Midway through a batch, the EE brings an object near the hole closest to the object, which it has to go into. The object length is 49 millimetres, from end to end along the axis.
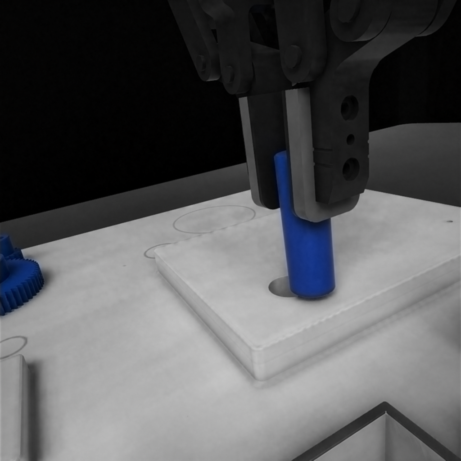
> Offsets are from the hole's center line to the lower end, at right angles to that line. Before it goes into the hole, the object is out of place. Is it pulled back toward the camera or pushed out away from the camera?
Pulled back
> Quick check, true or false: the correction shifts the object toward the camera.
False
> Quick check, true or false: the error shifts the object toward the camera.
True
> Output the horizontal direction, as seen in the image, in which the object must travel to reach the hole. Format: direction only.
left
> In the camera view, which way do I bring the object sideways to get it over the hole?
To the left
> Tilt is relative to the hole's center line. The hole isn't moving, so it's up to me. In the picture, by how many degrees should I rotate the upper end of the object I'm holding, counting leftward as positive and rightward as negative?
-1.7°
